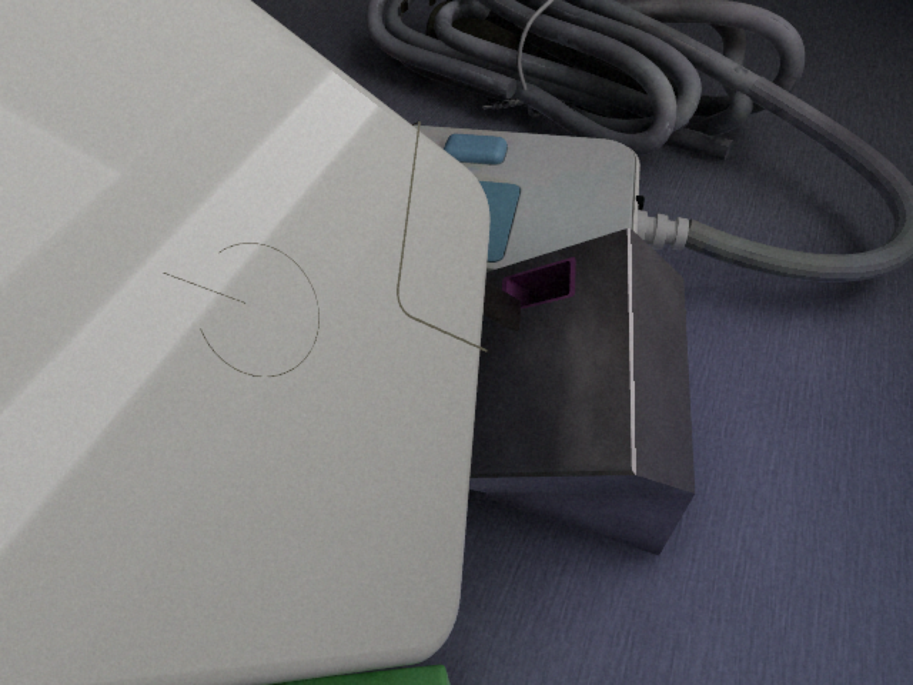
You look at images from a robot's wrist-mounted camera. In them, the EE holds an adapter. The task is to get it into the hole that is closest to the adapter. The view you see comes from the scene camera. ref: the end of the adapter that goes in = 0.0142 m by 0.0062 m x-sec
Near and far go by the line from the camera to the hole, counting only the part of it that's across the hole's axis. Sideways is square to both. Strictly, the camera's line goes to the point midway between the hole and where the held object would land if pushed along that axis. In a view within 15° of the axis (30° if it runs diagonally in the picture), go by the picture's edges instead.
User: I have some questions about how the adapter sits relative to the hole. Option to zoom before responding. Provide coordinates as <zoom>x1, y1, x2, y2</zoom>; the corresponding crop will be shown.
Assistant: <zoom>210, 170, 650, 610</zoom>
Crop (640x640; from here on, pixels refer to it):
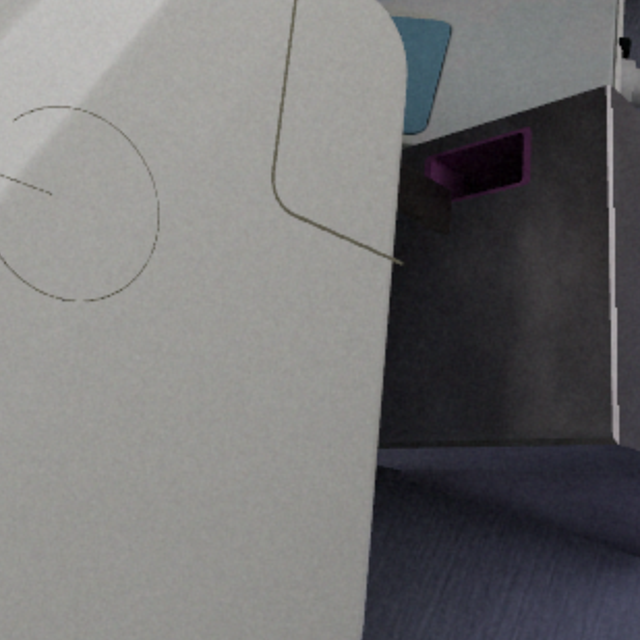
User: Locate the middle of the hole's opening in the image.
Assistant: (474,169)
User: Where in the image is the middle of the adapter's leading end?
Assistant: (409,221)
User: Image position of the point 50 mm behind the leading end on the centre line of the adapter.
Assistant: (79,53)
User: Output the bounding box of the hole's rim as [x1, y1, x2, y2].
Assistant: [428, 131, 523, 205]
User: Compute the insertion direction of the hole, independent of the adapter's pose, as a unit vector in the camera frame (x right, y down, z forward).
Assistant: [0.66, 0.30, 0.69]
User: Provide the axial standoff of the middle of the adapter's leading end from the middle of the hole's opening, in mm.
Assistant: 4.8 mm
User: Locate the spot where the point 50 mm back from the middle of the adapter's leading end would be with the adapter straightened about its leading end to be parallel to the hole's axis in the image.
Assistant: (77,49)
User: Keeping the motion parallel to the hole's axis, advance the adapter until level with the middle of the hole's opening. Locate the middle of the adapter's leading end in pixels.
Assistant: (431,233)
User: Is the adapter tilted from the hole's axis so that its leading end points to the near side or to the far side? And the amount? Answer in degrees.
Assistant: far side, 1°
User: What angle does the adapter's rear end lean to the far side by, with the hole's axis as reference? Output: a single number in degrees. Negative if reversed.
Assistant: -1
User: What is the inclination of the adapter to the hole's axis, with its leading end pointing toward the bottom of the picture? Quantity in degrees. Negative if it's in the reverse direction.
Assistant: 0
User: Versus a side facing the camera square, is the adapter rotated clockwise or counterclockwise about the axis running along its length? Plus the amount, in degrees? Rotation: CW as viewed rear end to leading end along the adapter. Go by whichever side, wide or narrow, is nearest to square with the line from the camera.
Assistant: counterclockwise, 30°
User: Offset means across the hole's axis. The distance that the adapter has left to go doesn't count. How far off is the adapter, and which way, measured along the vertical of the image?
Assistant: 10.4 mm toward the bottom
